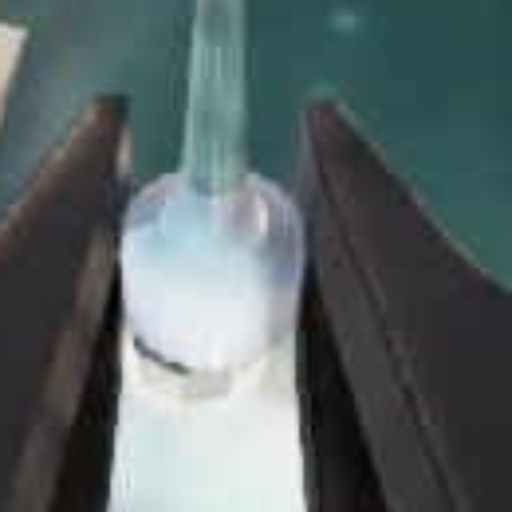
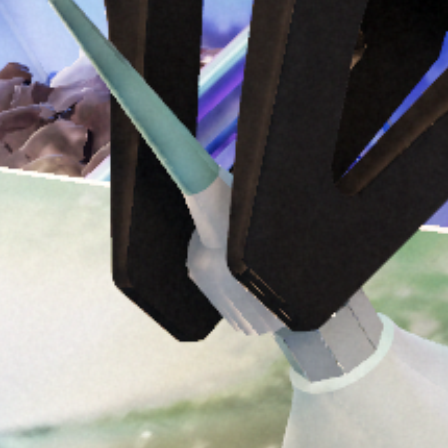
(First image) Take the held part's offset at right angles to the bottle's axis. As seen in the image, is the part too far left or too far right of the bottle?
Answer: Too far right
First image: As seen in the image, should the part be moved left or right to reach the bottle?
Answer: Left
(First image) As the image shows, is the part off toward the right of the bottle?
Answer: Yes
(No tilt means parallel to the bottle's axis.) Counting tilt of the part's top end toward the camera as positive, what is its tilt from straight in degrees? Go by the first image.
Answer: -6°
